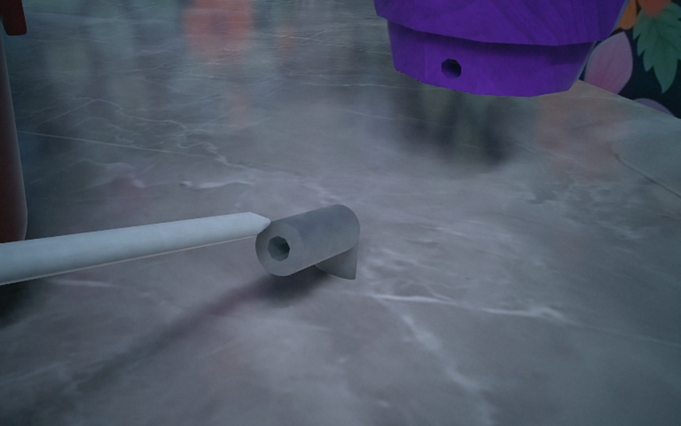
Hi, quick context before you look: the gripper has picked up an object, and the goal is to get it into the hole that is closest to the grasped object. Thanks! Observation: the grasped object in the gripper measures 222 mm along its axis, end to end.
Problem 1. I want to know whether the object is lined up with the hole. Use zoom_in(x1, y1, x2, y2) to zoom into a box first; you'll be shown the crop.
zoom_in(180, 150, 340, 310)
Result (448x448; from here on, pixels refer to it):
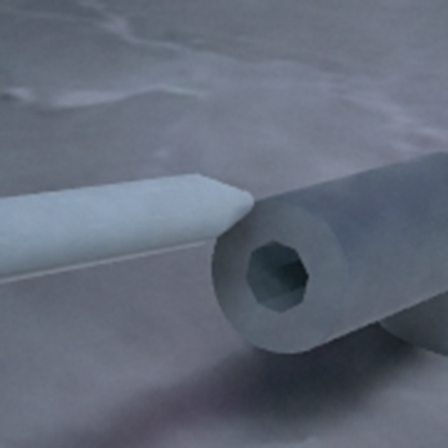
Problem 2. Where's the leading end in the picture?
[246, 201]
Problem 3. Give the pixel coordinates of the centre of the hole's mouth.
[276, 276]
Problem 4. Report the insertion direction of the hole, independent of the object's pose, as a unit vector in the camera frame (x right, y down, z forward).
[0.44, -0.13, 0.89]
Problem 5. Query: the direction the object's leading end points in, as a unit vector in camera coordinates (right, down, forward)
[0.43, -0.07, 0.90]
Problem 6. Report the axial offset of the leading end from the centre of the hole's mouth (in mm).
2 mm
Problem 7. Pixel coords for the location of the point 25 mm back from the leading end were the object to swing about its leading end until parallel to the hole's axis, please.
[83, 245]
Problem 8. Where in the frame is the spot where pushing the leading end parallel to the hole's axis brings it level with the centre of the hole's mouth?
[257, 198]
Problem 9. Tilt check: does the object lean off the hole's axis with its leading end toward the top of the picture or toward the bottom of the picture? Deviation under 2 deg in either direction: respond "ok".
Down
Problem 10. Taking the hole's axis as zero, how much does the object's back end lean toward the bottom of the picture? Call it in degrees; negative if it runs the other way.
-3
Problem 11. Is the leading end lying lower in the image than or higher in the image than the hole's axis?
Higher
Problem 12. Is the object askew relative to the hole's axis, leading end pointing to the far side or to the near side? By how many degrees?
Far side, 2 deg
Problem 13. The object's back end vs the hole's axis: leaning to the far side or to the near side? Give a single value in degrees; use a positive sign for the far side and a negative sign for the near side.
-2
